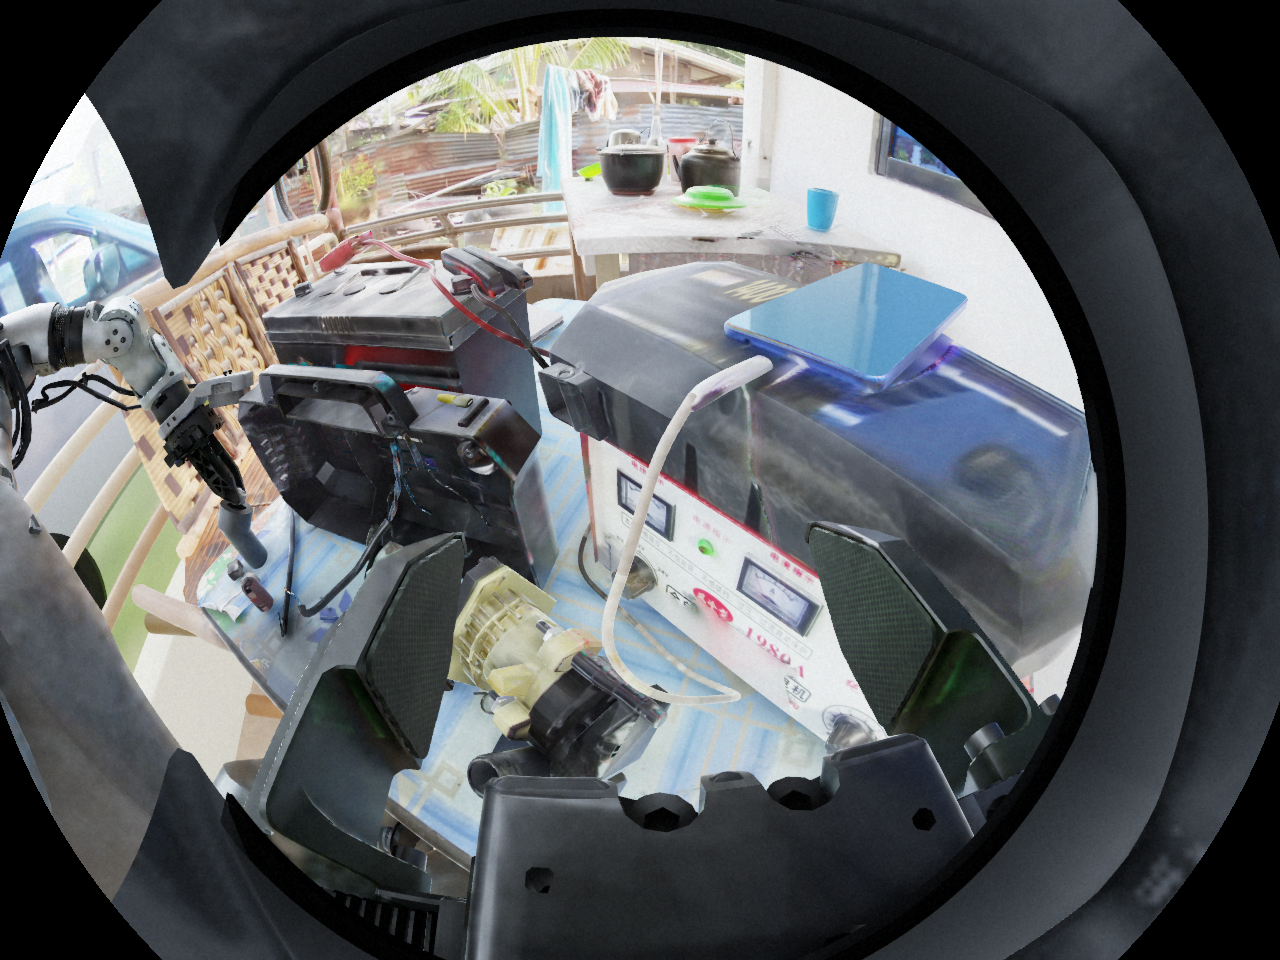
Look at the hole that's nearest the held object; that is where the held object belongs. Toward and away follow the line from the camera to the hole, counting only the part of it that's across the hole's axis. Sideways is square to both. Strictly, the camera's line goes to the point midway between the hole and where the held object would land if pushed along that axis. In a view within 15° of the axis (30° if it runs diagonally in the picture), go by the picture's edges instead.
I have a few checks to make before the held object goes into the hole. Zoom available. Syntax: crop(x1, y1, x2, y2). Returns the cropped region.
crop(190, 450, 290, 550)
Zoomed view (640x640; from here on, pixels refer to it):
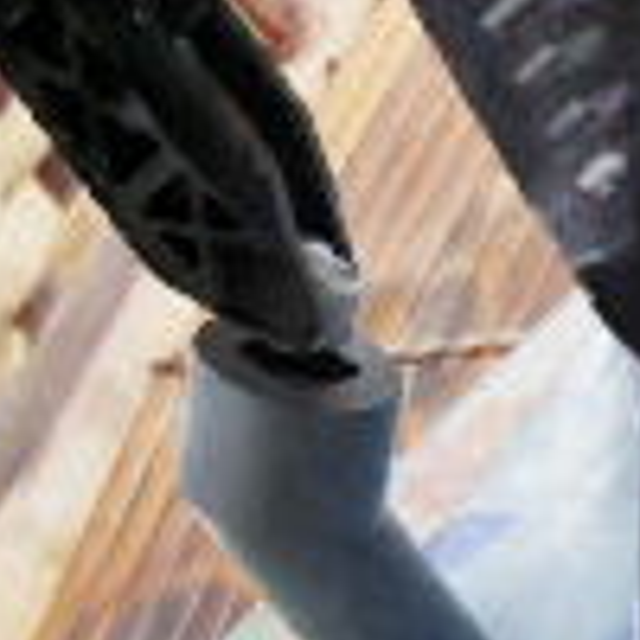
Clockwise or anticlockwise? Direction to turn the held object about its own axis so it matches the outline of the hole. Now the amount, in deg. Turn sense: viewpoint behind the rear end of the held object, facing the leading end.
Can't tell exactly from this view: somewhere between 5° clockwise and 24° anticlockwise. I'd look again from closer, or from another side.
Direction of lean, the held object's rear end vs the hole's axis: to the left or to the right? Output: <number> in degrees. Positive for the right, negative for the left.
4
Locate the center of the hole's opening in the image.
(298, 359)
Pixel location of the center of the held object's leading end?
(289, 327)
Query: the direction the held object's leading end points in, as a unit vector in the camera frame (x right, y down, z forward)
[-0.43, 0.90, 0.04]
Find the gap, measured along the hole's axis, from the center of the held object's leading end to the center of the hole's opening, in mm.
5 mm
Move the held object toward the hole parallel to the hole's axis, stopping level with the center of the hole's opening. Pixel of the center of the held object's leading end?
(285, 353)
